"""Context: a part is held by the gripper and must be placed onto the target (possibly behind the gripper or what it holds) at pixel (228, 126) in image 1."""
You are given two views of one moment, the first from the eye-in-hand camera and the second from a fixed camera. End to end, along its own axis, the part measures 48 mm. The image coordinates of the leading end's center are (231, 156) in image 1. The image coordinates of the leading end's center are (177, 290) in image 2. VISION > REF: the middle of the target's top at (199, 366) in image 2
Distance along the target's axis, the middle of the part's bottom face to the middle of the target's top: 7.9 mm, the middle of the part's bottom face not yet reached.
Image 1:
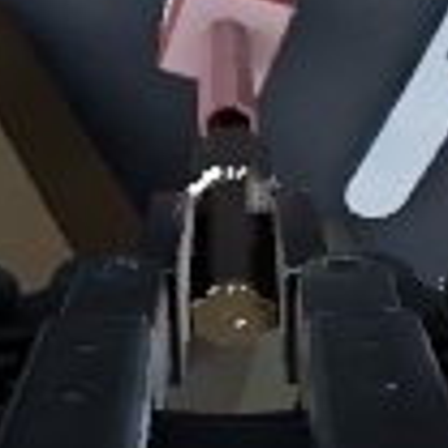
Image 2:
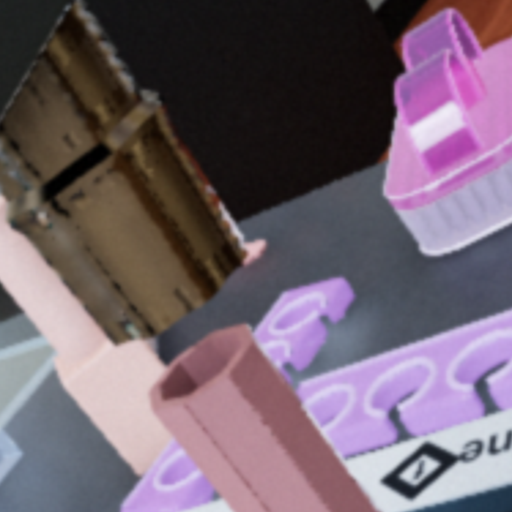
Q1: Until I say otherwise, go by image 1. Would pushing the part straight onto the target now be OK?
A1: Not yet. Shift the part 0.5 mm left and 2.8 mm toward the camera. Then push it straight on.
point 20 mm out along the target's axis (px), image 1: (229, 179)
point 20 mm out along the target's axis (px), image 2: (80, 210)
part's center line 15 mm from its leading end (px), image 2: (88, 165)
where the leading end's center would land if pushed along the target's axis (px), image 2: (222, 349)
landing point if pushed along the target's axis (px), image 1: (230, 137)

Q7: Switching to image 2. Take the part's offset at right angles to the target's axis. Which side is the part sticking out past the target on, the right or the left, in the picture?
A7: right

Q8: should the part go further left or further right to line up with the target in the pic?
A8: further left
